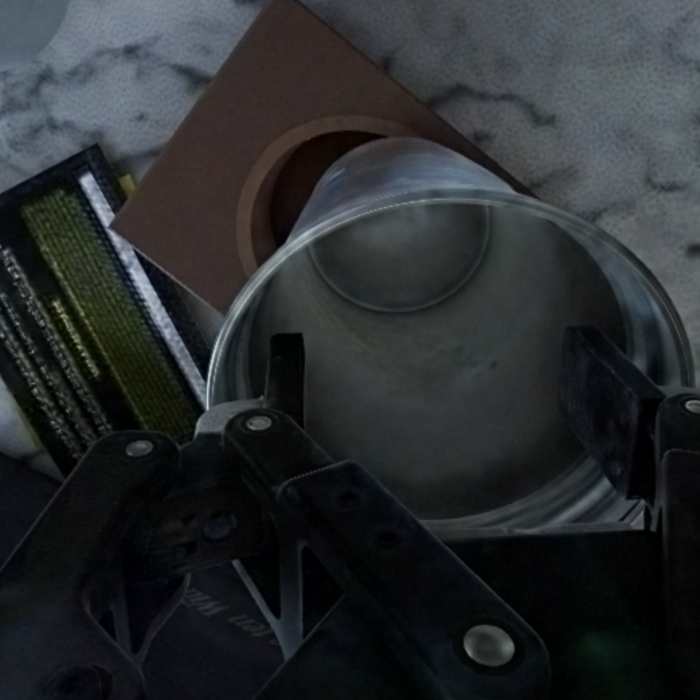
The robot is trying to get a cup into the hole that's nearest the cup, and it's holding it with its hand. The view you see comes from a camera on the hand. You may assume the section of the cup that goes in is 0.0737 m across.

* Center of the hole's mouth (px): (351, 233)
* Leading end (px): (399, 225)
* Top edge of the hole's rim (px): (351, 128)
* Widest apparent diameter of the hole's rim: 206 px
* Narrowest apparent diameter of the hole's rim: 199 px
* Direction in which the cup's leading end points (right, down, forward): [-0.02, -0.39, 0.92]
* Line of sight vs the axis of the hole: 11°

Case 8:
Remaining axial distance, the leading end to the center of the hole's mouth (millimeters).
Unclear from nearly end-on: roughly 0 to 28 mm. A look from the side would help.
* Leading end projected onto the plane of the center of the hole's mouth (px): (399, 221)

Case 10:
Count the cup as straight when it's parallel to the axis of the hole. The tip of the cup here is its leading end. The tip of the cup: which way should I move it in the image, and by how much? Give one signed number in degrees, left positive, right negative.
-6°

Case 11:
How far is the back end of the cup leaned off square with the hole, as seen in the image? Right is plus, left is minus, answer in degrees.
6°

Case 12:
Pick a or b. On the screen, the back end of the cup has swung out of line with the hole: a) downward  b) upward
a

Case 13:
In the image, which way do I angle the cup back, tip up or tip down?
Tip down

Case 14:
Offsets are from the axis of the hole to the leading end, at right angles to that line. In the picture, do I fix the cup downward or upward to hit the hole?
Fix it downward in the picture.

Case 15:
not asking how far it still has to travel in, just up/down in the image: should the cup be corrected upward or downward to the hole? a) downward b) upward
a
